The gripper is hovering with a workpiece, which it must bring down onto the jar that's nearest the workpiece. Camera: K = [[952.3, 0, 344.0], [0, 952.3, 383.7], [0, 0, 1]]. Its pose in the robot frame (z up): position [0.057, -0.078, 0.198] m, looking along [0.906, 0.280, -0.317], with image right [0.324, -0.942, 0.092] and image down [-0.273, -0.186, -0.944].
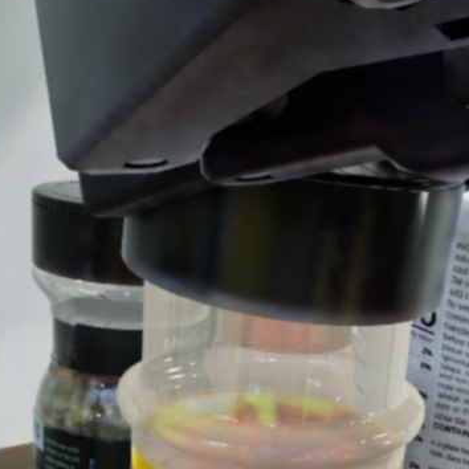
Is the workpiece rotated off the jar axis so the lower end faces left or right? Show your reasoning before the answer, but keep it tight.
Lower end at (284, 271)
10 mm back along its center line: (292, 214)
If it were straight, that would be at (288, 213)
The difference has a component of 4.1 px right
At about 5.94 px/mm, that's 4.1 / 5.94 = 0.7 mm
Its top leans asin(0.7 / 10) = 4° that way, so its lower end points left
=> Left
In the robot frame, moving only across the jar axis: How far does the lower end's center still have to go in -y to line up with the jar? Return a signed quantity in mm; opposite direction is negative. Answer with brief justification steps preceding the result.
Move right ≈ -0.5 mm, along [0.37, -0.93, 0.00]
Move away from the camera ≈ 0.0 mm, along [0.93, 0.37, 0.00]
y: -0.5 × -0.93 + 0.0 × 0.37 = 0.5 mm
=> -0.5
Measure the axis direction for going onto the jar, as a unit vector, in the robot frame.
[0.00, 0.00, -1.00]
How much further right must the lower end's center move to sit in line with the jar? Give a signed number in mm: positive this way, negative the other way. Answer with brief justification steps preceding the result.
Lower end at (284, 271), jar at (274, 377)
Gap along the axis ≈ 19.4 mm
Pushed straight on, it lands at (276, 378)
Its miss has a component of 2.6 px right
Scale that way ≈ 5.61 px/mm
Offset = 2.6 / 5.61 = 0.5 mm
=> -0.5
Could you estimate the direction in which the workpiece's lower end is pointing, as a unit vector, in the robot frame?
[0.03, 0.08, -1.00]
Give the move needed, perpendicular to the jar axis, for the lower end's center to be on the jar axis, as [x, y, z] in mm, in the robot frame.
[-0.2, 0.4, 0.0]
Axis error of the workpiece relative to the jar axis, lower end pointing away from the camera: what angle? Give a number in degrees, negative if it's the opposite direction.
3
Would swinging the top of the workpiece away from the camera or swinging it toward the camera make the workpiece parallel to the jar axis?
Away
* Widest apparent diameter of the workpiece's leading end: 322 px
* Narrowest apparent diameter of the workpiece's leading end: 86 px
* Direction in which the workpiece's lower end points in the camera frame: [-0.16, 0.92, 0.36]
